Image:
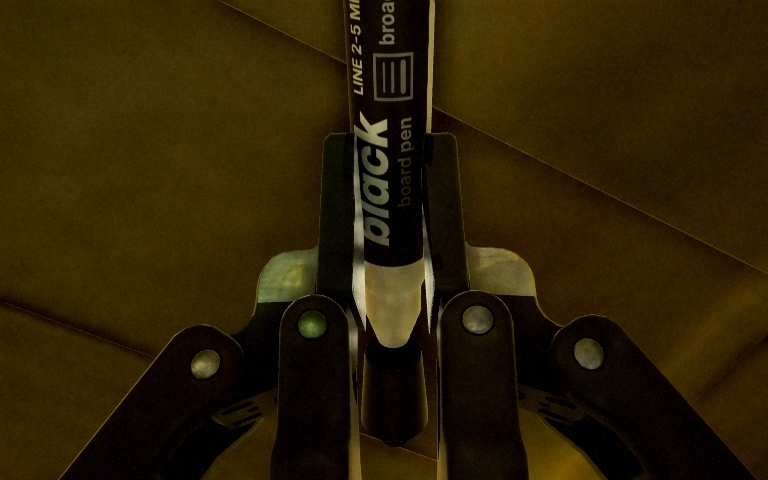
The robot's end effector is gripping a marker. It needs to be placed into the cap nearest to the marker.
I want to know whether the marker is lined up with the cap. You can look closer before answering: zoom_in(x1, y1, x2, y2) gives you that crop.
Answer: zoom_in(270, 200, 500, 430)
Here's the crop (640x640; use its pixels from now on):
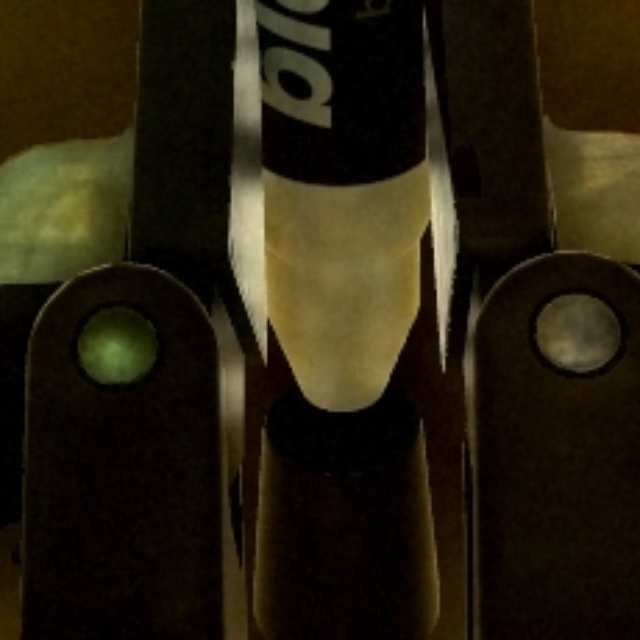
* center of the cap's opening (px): x=342, y=425
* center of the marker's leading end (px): x=342, y=384
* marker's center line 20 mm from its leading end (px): x=340, y=212
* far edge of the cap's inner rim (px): x=341, y=377
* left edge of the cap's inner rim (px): x=266, y=427
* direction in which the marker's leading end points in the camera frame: [0.02, 0.86, 0.52]
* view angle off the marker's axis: 50°
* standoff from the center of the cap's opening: 3.1 mm
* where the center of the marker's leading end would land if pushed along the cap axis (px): x=343, y=409

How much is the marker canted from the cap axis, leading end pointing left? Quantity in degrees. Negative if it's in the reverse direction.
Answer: 0

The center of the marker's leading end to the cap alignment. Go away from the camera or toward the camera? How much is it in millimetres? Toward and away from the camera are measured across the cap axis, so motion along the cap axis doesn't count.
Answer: toward, 2.4 mm

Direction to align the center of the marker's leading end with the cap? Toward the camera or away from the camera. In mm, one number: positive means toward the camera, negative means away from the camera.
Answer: 2.4

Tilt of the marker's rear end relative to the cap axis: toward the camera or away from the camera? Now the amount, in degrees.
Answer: toward, 1°
